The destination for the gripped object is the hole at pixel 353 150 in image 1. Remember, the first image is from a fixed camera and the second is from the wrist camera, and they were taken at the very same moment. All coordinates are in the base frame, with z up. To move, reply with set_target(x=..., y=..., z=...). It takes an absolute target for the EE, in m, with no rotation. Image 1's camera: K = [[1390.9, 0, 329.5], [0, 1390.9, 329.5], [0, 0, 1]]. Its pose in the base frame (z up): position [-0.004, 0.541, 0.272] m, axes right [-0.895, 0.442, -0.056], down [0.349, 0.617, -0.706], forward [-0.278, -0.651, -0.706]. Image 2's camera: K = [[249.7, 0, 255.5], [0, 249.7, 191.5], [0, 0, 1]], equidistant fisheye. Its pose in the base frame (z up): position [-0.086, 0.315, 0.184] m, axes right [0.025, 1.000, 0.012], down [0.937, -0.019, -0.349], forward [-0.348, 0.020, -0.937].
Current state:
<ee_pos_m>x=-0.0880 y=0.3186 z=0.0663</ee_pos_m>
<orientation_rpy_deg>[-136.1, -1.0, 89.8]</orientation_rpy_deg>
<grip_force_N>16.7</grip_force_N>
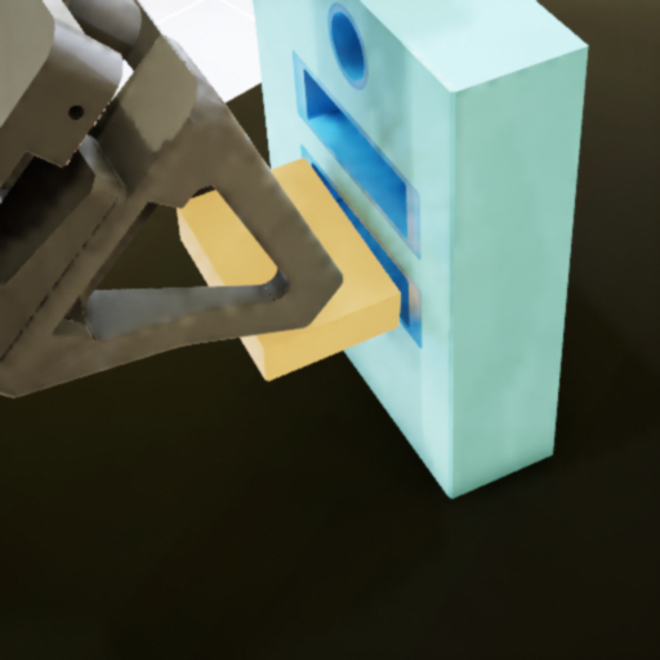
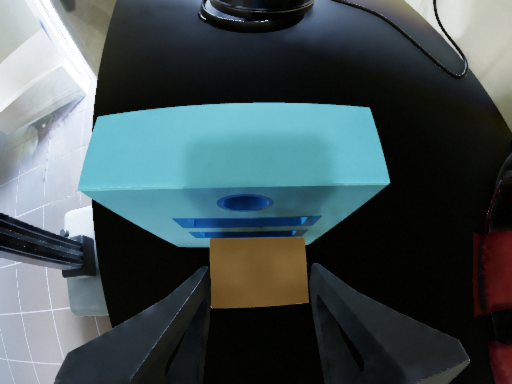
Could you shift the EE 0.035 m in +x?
set_target(x=-0.0530, y=0.3186, z=0.0663)

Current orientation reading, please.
[-136.1, -1.0, 89.8]
